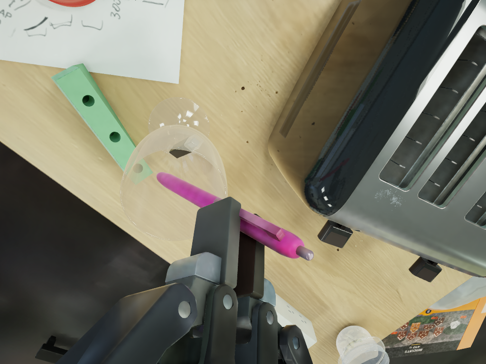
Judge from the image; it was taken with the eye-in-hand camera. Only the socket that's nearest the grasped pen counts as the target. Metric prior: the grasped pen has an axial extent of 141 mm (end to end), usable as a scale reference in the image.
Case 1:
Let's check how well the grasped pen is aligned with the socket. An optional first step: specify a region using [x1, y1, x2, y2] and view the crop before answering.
[60, 80, 200, 220]
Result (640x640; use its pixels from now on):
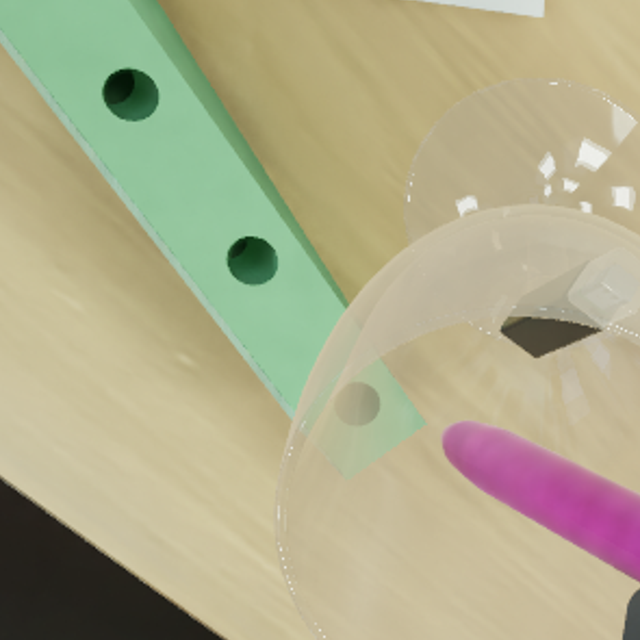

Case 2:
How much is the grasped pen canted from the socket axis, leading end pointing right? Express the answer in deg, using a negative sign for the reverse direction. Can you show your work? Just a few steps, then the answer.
Leading end at [449, 435]
50 mm back along its center line: [601, 516]
If it were straight, that would be at [587, 552]
The difference has a component of 17.0 px right
At about 7.47 px/mm, that's 17.0 / 7.47 = 2.3 mm
Its rear end leans asin(2.3 / 50) = 3° that way, so its leading end points left
Answer: -3

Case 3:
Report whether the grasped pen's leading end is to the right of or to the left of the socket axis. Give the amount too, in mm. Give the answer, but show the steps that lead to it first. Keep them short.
Leading end at [449, 435], socket at [252, 261]
Gap along the axis ≈ 144.5 mm
Pushed straight in, it lands at [228, 247]
Its miss has a component of 21.7 px left
Scale that way ≈ 4.54 px/mm
Offset = 21.7 / 4.54 = 4.8 mm
Answer: Left, 4.8 mm

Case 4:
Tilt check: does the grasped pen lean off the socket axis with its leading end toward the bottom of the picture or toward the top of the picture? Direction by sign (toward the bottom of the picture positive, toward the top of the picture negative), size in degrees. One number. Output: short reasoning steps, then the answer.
Leading end at [449, 435]
50 mm back along its center line: [601, 516]
If it were straight, that would be at [587, 552]
The difference has a component of 31.5 px toward the top of the picture
At about 7.18 px/mm, that's 31.5 / 7.18 = 4.4 mm
Its rear end leans asin(4.4 / 50) = 5° that way, so its leading end points toward the bottom of the picture
Answer: 5

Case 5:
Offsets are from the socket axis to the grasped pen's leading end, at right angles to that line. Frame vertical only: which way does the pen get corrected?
Toward the bottom

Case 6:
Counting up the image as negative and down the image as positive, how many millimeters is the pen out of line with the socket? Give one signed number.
-3.8 mm

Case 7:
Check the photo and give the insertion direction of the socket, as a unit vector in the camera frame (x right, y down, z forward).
[-0.56, -0.31, 0.77]

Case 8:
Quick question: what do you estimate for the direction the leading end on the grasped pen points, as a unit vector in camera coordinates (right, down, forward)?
[-0.59, -0.22, 0.77]

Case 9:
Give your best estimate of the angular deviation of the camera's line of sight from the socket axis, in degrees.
17°
